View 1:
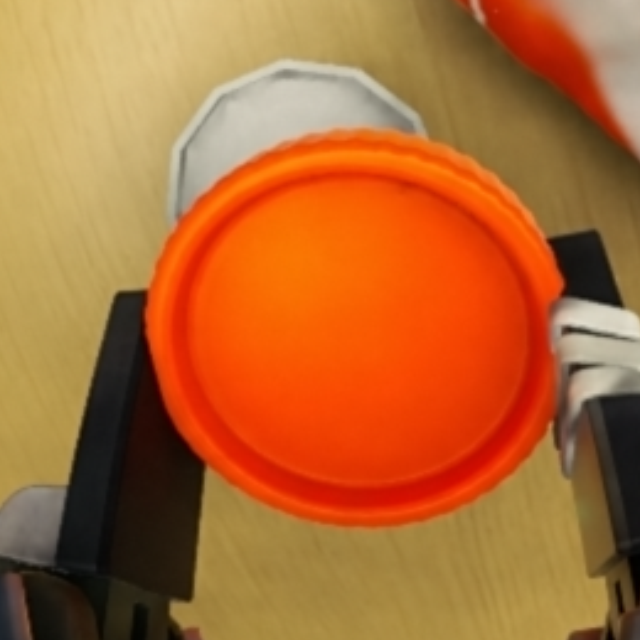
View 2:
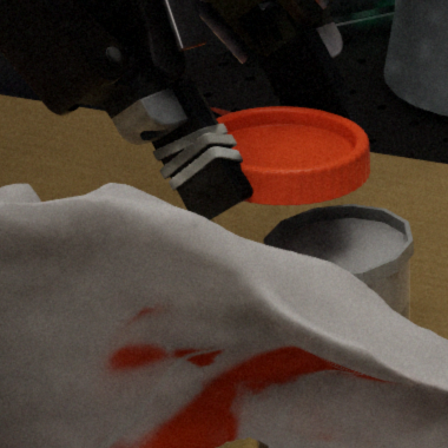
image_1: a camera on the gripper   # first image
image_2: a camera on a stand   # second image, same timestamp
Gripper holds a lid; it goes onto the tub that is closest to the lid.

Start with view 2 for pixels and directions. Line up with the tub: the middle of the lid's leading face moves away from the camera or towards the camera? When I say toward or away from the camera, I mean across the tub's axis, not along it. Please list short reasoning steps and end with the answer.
View 2: leading end at (282, 169), tub at (337, 239)
View 1: leading end at (360, 328), tub at (303, 202)
Let g be the gap along the axis, d the offset away from view 2's camera, and s the offset to the right in view 2
s ≈ -13.9 mm
In view 2 it looks 22.1 mm out along the axis: 0.88 g + 0.47 d + 0.01 s = 22.1
In view 1 it looks 13.0 mm out along the axis: 0.24 g + 0.92 d - 0.31 s = 13.0
Solving: g = 23.5 mm, d = 3.3 mm
=> towards

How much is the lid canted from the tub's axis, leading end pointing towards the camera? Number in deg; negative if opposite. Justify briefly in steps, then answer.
If it were straight, the lid would be seen about 64° from end-on
It's seen about 66° from end-on
Its rear end leans 66 - 64 = 2° away from the camera, so its leading end points towards the camera
=> +2

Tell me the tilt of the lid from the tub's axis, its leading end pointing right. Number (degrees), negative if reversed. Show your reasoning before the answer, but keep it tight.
Leading end at (282, 169)
10 mm back along its center line: (283, 138)
If it were straight, that would be at (279, 139)
The difference has a component of 3.9 px right
At about 3.42 px/mm, that's 3.9 / 3.42 = 1.1 mm
Its rear end leans asin(1.1 / 10) = 6° that way, so its leading end points left
=> -6
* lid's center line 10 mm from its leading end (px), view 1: (350, 361)
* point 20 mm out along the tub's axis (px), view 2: (331, 179)
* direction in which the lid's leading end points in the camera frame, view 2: [-0.02, 0.90, 0.43]
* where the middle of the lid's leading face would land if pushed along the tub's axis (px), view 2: (290, 239)
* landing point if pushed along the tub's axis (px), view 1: (358, 270)

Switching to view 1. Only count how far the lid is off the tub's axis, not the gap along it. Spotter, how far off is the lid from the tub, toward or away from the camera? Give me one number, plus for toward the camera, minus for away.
-10.1 mm

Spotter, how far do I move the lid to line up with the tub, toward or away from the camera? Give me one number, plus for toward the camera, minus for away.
+10.1 mm

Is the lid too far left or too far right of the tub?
right
